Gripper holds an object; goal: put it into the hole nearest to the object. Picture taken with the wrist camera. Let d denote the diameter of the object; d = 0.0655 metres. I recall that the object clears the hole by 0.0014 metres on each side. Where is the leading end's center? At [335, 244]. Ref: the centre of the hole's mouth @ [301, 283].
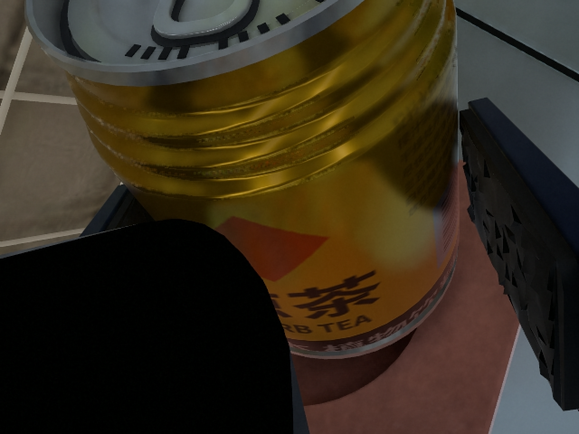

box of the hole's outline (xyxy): [188, 186, 425, 406]
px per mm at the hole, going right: 3.6
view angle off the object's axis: 32°
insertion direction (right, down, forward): [0.25, 0.57, 0.78]
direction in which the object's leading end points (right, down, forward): [0.26, 0.54, 0.80]
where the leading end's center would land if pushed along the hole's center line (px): [339, 255]
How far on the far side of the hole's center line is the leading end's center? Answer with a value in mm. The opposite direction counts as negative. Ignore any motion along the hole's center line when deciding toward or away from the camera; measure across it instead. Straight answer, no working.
3.5
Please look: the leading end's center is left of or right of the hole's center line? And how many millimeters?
12.8 mm right
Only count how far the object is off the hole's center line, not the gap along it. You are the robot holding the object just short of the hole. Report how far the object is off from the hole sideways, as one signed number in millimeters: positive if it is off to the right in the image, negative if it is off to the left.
+12.8 mm
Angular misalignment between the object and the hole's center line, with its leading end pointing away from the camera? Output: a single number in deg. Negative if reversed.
2
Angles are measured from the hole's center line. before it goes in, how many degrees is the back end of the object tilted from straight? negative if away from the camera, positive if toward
+2°
